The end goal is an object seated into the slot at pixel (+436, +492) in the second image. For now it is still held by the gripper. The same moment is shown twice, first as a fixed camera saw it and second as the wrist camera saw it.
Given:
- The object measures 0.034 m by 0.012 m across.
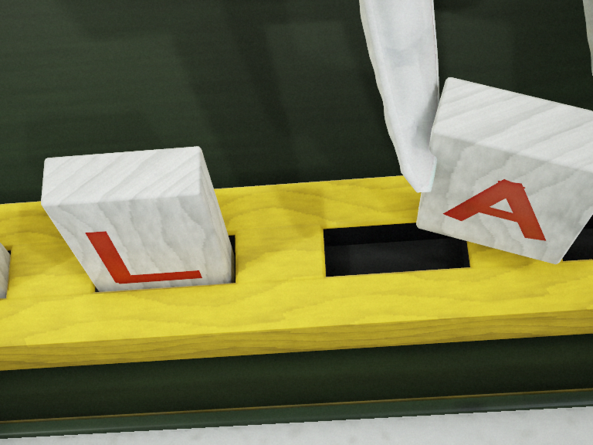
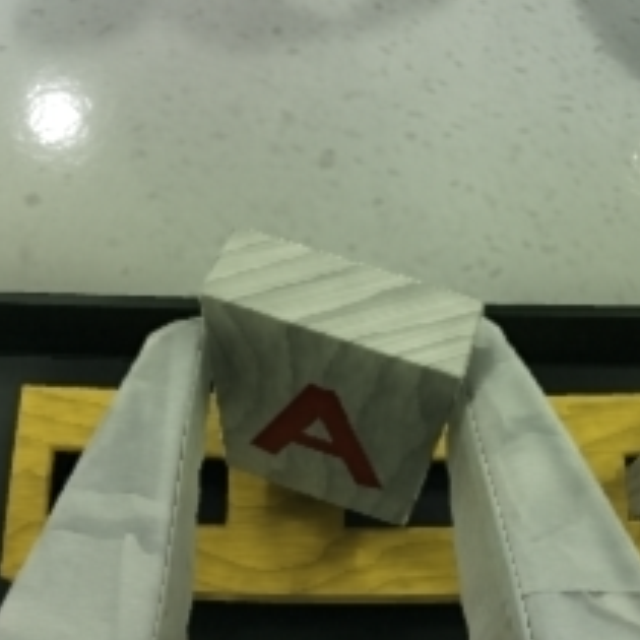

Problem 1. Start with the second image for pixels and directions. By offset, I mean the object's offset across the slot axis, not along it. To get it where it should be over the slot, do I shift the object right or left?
right
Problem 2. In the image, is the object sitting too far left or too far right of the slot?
Left
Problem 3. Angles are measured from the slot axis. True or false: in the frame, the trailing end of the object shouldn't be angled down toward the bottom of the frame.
False
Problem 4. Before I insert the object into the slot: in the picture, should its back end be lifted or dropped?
Dropped
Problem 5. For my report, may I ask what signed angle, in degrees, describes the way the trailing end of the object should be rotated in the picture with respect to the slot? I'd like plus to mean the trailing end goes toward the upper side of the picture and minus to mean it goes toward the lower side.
-8°
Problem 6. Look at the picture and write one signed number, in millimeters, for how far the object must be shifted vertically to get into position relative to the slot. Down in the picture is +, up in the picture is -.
+2.2 mm
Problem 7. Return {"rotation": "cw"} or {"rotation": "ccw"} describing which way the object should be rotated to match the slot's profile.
{"rotation": "ccw"}
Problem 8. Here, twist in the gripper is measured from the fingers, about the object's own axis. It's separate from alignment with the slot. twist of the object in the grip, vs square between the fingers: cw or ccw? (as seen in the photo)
cw
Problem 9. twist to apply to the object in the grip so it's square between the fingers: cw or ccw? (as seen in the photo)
ccw
